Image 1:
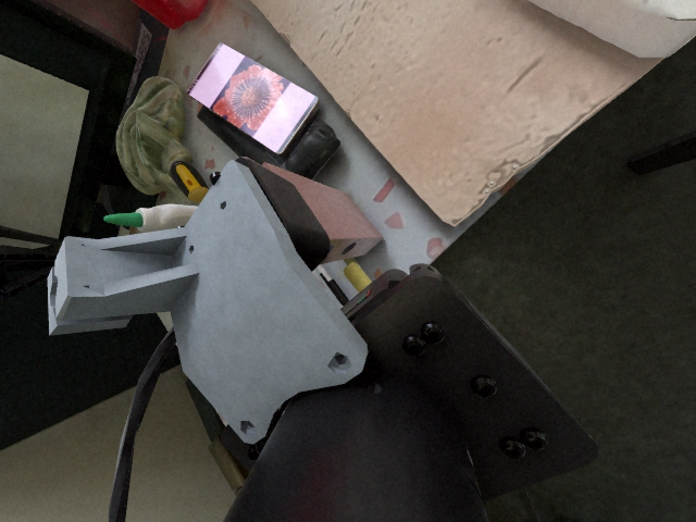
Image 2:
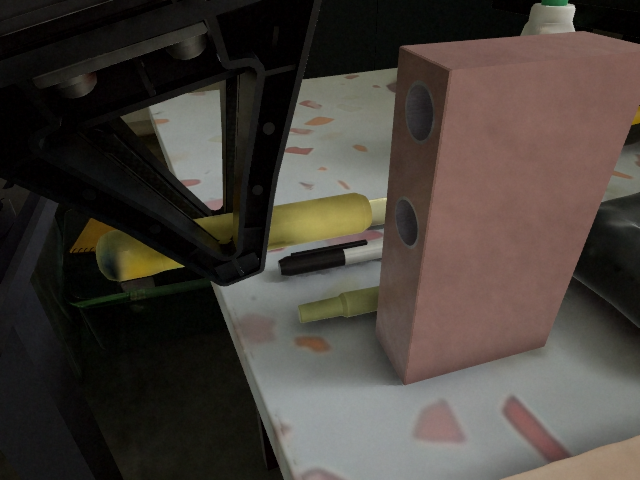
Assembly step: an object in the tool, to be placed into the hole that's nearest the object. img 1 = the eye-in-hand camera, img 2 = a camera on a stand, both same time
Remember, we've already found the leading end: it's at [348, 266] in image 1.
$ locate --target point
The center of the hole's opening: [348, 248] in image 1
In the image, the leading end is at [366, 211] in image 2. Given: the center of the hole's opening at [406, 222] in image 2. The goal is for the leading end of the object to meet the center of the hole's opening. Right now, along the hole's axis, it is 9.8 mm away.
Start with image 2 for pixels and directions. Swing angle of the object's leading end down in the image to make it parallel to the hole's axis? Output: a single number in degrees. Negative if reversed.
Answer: 0
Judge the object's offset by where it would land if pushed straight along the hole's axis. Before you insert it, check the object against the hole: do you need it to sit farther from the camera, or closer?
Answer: Closer
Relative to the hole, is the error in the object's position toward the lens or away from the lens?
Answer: Away from the lens
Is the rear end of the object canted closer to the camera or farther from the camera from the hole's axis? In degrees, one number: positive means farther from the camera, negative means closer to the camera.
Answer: -1
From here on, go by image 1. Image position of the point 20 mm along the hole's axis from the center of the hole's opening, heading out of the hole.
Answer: [365, 269]
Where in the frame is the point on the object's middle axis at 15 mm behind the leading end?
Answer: [360, 281]
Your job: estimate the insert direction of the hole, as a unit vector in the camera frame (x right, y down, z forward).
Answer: [-0.61, -0.77, 0.20]
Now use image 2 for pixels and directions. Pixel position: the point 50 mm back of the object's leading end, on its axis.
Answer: [205, 239]
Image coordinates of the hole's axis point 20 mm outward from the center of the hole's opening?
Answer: [344, 234]
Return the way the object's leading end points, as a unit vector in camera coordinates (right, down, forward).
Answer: [0.95, -0.18, 0.26]
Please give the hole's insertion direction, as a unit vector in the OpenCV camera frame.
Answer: [0.95, -0.18, 0.24]
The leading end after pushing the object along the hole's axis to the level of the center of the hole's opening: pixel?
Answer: [394, 206]
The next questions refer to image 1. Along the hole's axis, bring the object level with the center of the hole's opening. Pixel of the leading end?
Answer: [340, 256]
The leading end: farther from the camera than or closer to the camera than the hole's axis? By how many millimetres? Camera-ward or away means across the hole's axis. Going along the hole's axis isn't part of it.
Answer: Farther, 2 mm
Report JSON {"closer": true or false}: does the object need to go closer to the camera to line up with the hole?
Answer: {"closer": true}
